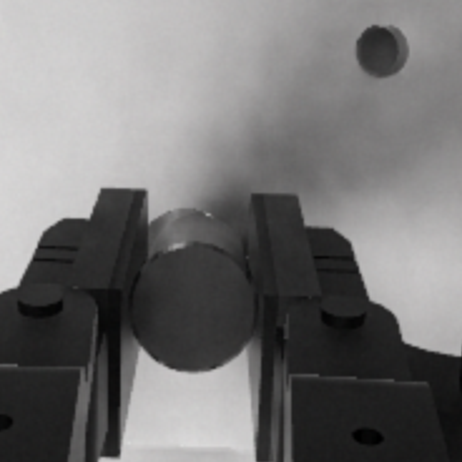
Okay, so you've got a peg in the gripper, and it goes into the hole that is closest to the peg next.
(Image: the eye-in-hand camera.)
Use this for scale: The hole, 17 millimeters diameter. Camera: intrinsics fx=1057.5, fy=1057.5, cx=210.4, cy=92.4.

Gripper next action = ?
Swing the peg's rear end 5° down in the image, pivoting on its leading end. Move the peg 2 mm left. Then slide it straight in.
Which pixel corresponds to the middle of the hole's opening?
(185, 259)
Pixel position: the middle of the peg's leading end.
(197, 261)
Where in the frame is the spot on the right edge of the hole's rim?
(236, 258)
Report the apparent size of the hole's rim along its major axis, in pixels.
100
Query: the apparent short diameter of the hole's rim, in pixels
98
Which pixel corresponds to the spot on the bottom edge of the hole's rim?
(185, 309)
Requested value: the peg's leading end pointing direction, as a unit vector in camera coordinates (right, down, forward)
[0.00, 0.04, 1.00]
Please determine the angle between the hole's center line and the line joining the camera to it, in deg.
11
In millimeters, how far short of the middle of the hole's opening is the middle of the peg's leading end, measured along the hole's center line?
Unclear from nearly end-on: about 0 to 14 mm. A look from the side would help.
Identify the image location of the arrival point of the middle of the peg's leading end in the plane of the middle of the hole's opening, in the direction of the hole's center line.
(197, 258)
